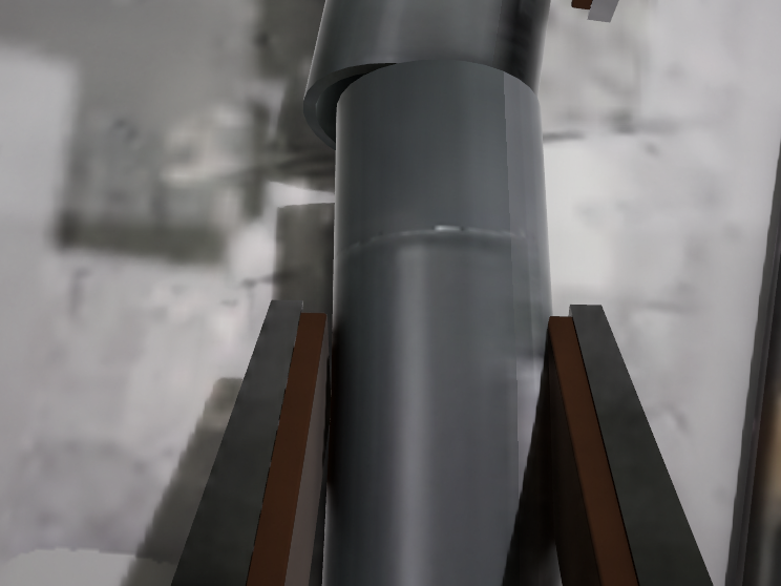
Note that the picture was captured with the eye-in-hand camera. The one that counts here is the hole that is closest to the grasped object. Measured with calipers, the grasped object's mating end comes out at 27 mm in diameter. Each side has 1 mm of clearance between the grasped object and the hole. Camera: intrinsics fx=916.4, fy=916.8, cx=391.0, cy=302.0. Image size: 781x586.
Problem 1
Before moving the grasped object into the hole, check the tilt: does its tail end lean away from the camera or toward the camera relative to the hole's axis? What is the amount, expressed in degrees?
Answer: 1° toward
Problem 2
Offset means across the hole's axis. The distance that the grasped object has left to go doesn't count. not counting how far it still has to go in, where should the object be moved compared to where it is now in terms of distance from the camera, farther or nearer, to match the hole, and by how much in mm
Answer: farther, 9 mm
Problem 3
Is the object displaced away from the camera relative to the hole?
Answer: No
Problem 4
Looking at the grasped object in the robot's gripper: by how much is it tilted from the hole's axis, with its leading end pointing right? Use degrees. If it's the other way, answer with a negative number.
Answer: -8
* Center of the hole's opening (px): [416, 126]
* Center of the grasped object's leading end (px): [438, 115]
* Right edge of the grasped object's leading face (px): [539, 120]
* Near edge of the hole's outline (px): [425, 71]
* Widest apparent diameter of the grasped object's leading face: 204 px
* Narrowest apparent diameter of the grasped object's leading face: 103 px
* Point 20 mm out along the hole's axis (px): [393, 256]
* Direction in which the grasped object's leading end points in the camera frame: [0.03, -0.95, 0.31]
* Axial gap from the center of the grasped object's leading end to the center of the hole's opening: 3 mm
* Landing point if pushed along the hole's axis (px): [441, 97]
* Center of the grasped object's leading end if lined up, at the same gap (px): [413, 143]
